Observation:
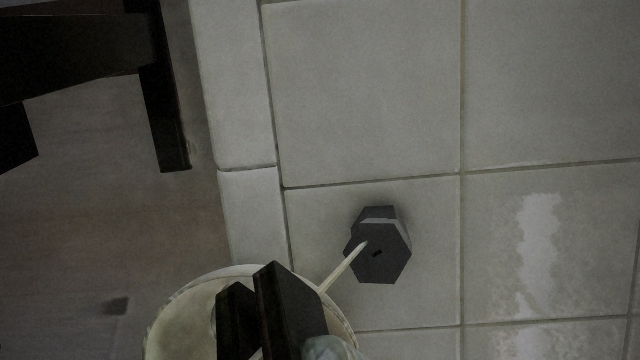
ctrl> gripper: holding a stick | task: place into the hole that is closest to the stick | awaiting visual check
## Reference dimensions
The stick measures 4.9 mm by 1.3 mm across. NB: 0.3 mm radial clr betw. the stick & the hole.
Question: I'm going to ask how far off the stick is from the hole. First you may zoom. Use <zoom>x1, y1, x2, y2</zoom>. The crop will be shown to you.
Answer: <zoom>310, 200, 410, 300</zoom>
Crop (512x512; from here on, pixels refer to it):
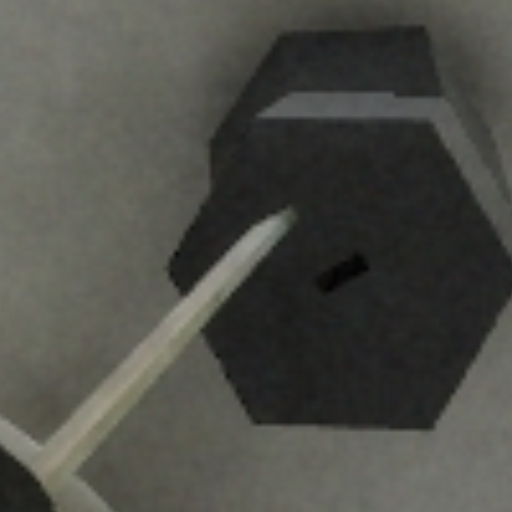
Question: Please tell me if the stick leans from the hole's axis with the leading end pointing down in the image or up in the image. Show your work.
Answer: Leading end at (274, 223)
50 mm back along its center line: (174, 331)
If it were straight, that would be at (213, 291)
The difference has a component of 41.5 px down in the image
At about 12.46 px/mm, that's 41.5 / 12.46 = 3.3 mm
Its back end leans asin(3.3 / 50) = 4° that way, so its leading end points up in the image
Final answer: up
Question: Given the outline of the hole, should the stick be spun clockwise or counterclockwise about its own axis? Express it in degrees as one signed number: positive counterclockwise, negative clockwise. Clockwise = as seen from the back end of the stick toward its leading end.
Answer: 1
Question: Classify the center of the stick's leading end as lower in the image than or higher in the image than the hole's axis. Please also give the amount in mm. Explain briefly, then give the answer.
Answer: Leading end at (274, 223), hole at (341, 273)
Gap along the axis ≈ 5.0 mm
Pushed straight in, it lands at (279, 218)
Its miss has a component of 54.5 px up in the image
Scale that way ≈ 9.9 px/mm
Offset = 54.5 / 9.9 = 5.5 mm
Final answer: 5.5 mm higher
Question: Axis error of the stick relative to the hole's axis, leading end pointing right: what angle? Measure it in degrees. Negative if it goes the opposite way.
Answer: 4
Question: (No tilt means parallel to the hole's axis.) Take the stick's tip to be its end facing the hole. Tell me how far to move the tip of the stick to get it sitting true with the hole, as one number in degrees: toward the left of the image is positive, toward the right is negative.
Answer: 4°
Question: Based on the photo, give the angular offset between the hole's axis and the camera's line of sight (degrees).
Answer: 8
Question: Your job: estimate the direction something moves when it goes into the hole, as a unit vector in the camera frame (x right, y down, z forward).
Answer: [0.18, 0.02, 0.98]
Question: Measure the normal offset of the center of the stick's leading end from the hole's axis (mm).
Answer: 8.3
